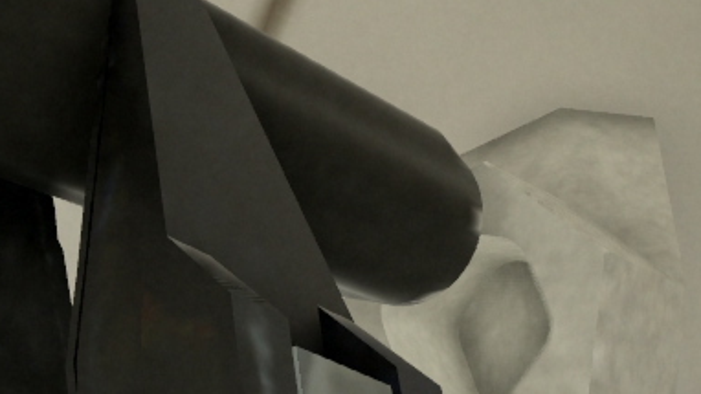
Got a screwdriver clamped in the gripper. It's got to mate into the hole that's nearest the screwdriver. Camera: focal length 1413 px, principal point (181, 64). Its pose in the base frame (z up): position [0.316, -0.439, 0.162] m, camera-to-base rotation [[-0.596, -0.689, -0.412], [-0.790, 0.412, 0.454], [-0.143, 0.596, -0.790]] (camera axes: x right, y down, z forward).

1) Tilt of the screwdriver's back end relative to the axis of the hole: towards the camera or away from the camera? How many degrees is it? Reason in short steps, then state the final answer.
If it were straight, the screwdriver would be seen about 29° from end-on
It's seen about 35° from end-on
Its back end leans 35 - 29 = 6° away from the camera, so its leading end points towards the camera
Answer: 6 deg away
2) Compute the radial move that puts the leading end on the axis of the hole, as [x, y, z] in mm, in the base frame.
[-1.9, 7.5, 3.0]
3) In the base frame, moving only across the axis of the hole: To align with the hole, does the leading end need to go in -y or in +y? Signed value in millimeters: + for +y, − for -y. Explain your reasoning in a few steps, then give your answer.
Move down in the image ≈ 7.4 mm, along [-0.42, 0.61, 0.67]
Move away from the camera ≈ 3.8 mm, along [0.32, 0.79, -0.52]
y: 7.4 × 0.61 + 3.8 × 0.79 = 7.5 mm
Answer: 7.5
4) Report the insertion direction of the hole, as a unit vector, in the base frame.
[-0.85, 0.00, -0.53]
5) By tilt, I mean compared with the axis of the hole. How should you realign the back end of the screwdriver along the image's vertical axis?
Tilt it down
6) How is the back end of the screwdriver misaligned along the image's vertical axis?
Tilted up
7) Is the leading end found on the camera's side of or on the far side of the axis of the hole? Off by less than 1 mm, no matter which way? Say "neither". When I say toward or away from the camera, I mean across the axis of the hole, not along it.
camera's side
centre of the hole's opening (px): (462, 317)
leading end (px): (415, 226)
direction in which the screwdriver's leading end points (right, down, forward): [0.65, 0.32, 0.69]
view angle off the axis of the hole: 26 deg
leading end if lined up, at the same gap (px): (360, 286)
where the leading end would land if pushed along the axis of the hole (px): (512, 264)
